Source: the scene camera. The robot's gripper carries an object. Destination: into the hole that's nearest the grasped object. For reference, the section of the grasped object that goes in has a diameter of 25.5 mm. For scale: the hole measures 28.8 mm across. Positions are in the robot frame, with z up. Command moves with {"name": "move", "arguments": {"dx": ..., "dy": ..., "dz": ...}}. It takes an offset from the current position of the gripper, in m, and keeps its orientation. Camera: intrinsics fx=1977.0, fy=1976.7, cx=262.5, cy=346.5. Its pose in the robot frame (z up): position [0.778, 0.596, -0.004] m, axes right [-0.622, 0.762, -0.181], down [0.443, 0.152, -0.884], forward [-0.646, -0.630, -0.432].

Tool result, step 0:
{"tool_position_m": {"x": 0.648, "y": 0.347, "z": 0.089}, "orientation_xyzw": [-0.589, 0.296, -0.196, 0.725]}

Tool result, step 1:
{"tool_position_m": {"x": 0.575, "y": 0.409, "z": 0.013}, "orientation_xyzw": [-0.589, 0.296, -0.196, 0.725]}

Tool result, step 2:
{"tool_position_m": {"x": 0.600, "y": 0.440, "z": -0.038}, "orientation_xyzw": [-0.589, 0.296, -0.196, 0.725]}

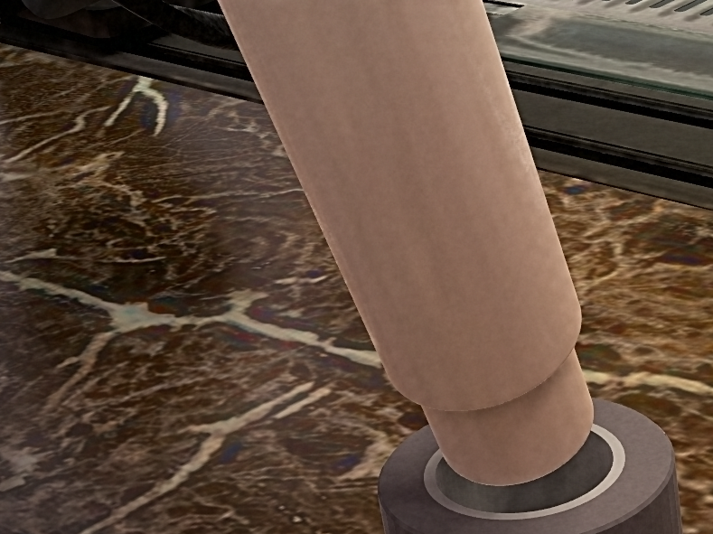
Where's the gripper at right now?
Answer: {"x": 0.600, "y": 0.440, "z": -0.038}
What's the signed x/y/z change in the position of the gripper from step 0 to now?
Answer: {"x": -0.048, "y": 0.093, "z": -0.127}
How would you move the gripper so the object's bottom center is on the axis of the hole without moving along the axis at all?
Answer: {"name": "move", "arguments": {"dx": 0.000, "dy": 0.000, "dz": 0.000}}
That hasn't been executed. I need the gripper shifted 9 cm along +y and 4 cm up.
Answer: {"name": "move", "arguments": {"dx": 0.000, "dy": 0.090, "dz": 0.040}}
